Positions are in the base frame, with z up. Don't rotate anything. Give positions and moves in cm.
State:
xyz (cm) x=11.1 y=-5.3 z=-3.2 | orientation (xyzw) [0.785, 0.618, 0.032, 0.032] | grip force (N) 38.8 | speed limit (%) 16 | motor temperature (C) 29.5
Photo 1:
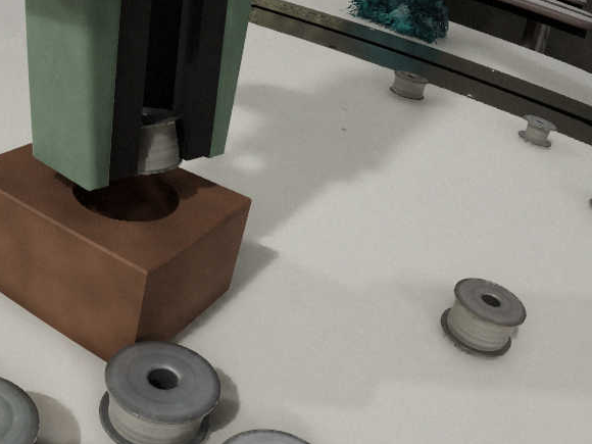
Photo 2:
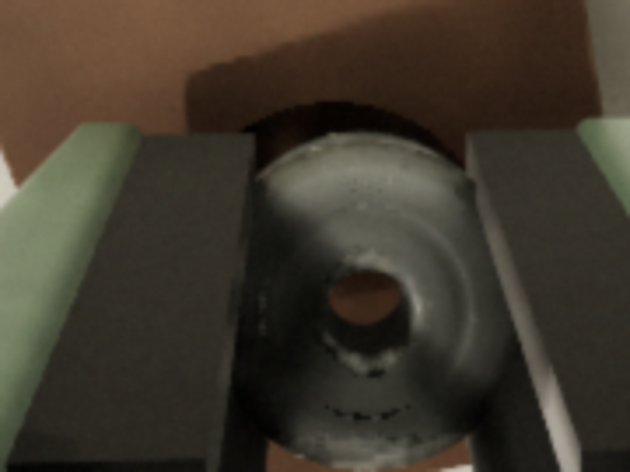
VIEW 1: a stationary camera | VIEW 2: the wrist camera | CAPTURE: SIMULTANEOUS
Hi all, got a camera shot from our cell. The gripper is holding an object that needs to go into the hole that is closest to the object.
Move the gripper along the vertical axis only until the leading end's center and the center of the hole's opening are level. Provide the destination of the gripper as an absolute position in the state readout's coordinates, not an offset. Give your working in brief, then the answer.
Now at x=11.1 y=-5.3 z=-3.2
Move by x=0.0 y=0.0 z=-0.6
x: 11.1 + 0.0 = 11.1
y: -5.3 + 0.0 = -5.3
z: -3.2 - 0.6 = -3.8
Final answer: x=11.1 y=-5.3 z=-3.8
